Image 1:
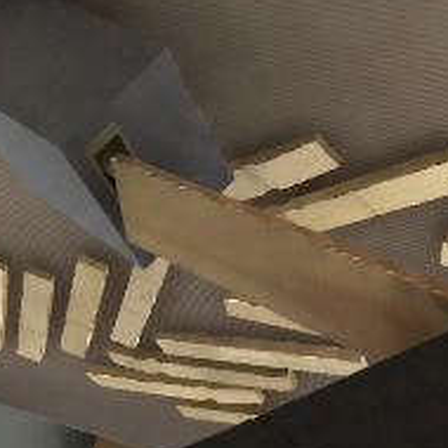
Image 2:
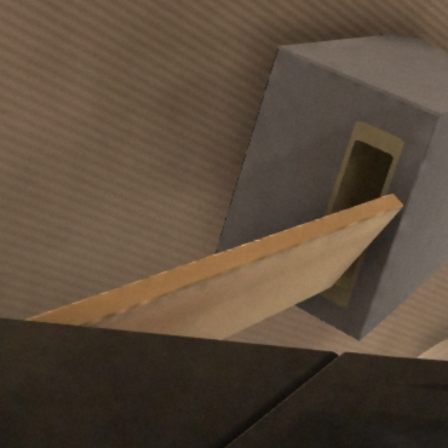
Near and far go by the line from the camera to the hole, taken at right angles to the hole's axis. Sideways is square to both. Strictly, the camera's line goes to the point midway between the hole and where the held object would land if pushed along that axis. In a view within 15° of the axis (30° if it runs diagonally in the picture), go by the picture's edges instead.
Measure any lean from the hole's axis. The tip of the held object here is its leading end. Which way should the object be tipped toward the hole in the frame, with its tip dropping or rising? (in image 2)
rising

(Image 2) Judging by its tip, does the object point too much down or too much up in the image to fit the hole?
down

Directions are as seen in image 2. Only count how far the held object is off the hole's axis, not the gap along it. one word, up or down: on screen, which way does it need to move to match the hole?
up

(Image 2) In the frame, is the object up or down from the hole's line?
It's down from the line in the frame.

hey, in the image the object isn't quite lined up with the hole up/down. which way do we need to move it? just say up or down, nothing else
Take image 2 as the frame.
up

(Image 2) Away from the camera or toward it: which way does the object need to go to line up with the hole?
away

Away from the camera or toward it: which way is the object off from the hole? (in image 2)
toward

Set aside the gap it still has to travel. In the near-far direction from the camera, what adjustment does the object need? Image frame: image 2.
Move it farther from the camera.

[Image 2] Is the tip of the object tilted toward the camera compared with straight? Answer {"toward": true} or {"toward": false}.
{"toward": true}

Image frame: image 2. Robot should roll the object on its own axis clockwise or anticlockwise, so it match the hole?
anticlockwise
